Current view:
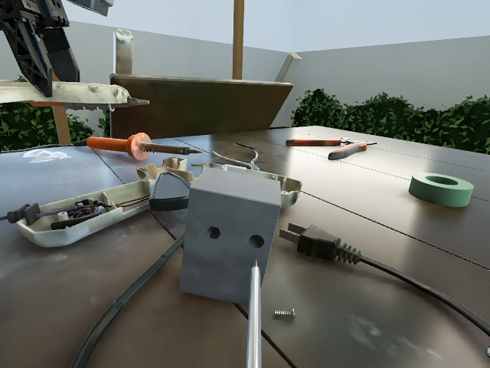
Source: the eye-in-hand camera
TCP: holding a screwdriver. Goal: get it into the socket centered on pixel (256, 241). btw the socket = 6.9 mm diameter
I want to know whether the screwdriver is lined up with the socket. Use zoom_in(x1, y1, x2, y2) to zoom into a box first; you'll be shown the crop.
zoom_in(190, 200, 300, 310)
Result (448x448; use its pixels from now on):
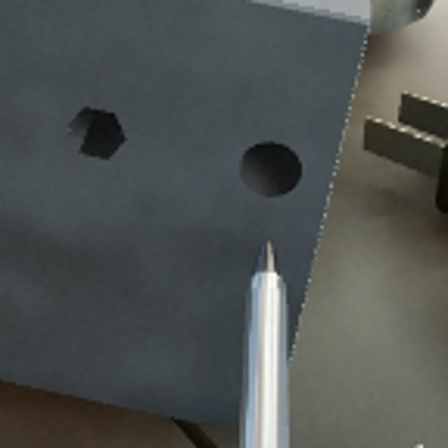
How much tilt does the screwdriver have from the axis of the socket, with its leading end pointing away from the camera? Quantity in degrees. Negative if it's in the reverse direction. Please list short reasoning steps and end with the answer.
If it were straight, the screwdriver would be seen about 36° from end-on
It's seen about 37° from end-on
Its rear end leans 37 - 36 = 1° further from the camera, so its leading end points nearer to the camera
Final answer: -1
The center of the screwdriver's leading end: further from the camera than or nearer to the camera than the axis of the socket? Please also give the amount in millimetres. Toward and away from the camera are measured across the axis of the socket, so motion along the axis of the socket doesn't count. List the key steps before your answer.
Leading end at (267, 245), socket at (270, 169)
Gap along the axis ≈ 2.5 mm
Pushed straight in, it lands at (268, 231)
Its miss has a component of 61.6 px further from the camera
Scale that way ≈ 7.72 px/mm
Offset = 61.6 / 7.72 = 8.0 mm
Final answer: 8.0 mm further
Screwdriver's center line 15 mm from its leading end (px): (266, 340)
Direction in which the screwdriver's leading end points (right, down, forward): [0.04, -0.36, 0.93]
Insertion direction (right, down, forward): [0.11, -0.34, 0.94]
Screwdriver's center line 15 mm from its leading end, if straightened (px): (256, 337)
